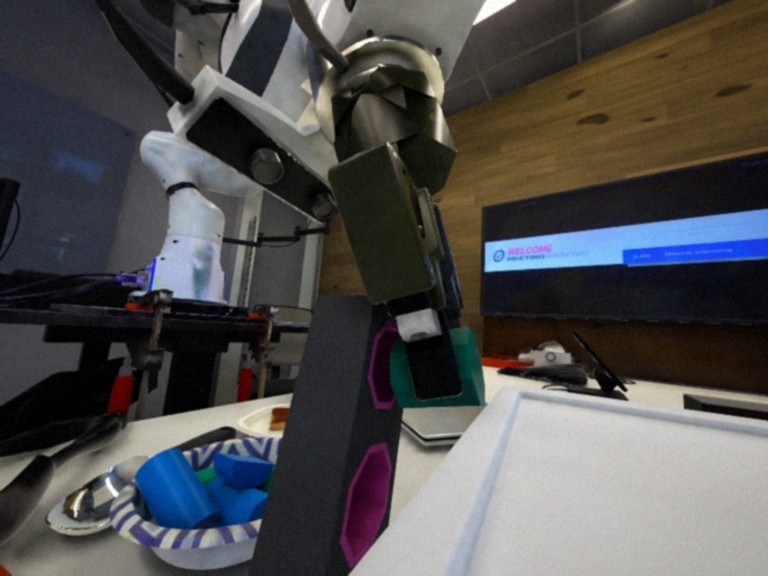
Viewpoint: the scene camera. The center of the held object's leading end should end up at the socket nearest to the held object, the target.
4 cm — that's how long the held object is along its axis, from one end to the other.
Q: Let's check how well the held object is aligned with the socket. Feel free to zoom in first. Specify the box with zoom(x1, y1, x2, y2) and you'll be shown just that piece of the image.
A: zoom(340, 260, 520, 440)
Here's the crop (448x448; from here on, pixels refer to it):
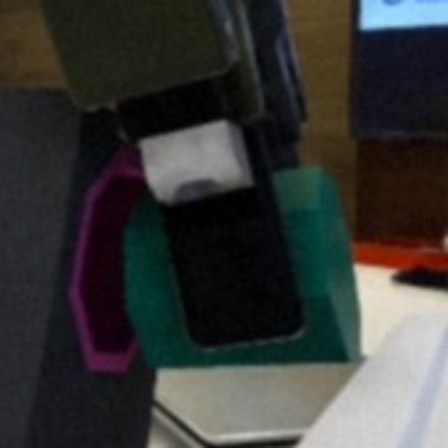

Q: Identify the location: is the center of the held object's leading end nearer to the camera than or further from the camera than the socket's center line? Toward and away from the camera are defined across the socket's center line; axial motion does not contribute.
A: Further

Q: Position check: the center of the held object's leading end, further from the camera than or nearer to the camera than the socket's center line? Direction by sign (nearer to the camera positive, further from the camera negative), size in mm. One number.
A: -3

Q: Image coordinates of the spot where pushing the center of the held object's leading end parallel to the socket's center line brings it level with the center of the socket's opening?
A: (127,274)

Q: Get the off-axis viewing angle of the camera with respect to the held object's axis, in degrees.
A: 68

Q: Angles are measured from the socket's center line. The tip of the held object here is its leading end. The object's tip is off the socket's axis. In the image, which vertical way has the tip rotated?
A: Down

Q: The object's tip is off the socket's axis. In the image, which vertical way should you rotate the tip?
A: Up

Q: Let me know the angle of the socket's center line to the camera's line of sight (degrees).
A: 66

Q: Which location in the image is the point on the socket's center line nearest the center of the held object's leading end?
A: (156,262)

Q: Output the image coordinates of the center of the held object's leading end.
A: (158,279)

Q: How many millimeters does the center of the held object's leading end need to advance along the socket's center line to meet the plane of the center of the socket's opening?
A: 8 mm

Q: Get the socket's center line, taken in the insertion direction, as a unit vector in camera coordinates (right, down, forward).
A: [-0.90, 0.00, 0.43]

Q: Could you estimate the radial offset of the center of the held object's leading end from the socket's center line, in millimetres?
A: 4
